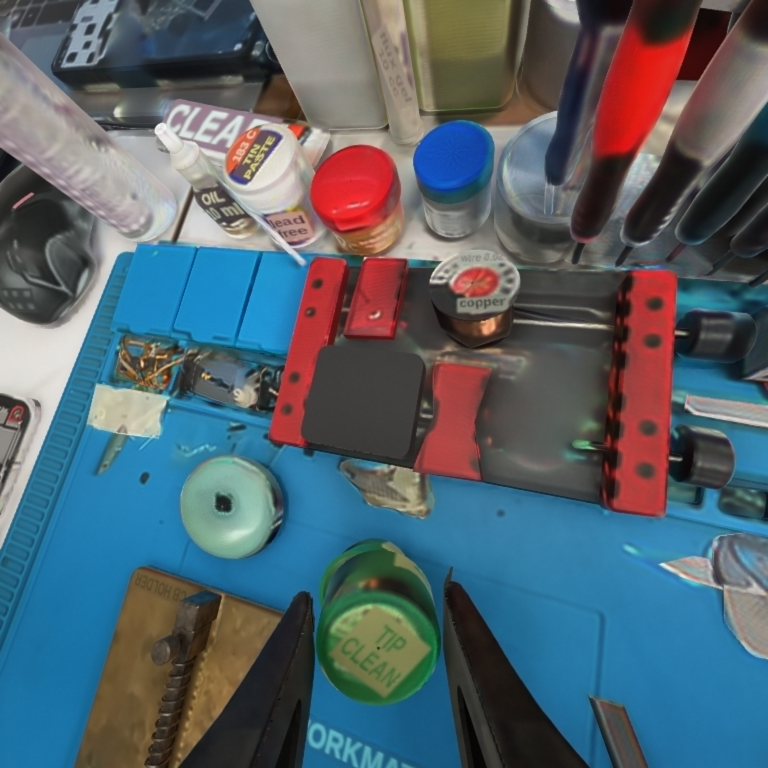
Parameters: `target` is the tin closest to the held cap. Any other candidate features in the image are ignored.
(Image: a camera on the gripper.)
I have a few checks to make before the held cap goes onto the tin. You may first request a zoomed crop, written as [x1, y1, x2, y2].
[270, 450, 510, 690]
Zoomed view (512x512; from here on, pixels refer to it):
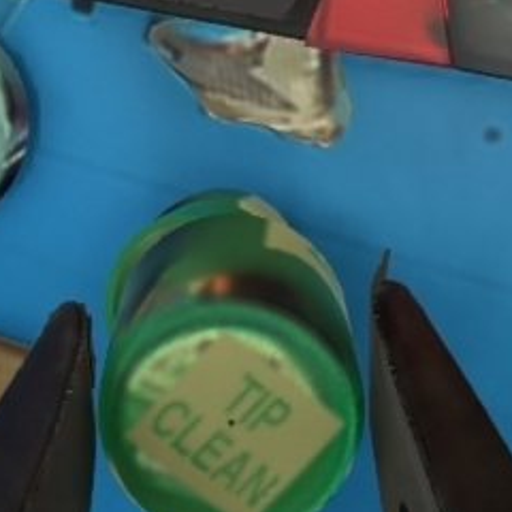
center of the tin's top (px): (186, 310)
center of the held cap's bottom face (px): (232, 327)
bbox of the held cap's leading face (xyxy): [118, 214, 346, 441]
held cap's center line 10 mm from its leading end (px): (231, 379)
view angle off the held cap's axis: 31.2 degrees
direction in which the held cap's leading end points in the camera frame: [-0.01, -0.01, 1.00]
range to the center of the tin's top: 13.6 cm
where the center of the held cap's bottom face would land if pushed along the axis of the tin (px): (257, 297)

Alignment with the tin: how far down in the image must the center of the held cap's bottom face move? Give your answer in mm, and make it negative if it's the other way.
2.4

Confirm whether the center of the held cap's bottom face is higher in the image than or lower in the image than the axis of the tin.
higher

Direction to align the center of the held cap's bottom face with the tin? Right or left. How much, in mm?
10.9 mm left

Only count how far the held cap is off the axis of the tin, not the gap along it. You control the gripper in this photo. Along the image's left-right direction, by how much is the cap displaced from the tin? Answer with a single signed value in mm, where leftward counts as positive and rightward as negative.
-10.9 mm

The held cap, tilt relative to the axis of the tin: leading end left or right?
left

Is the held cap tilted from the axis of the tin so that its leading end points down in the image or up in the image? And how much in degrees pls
15.1 degrees up
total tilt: 20.8 degrees
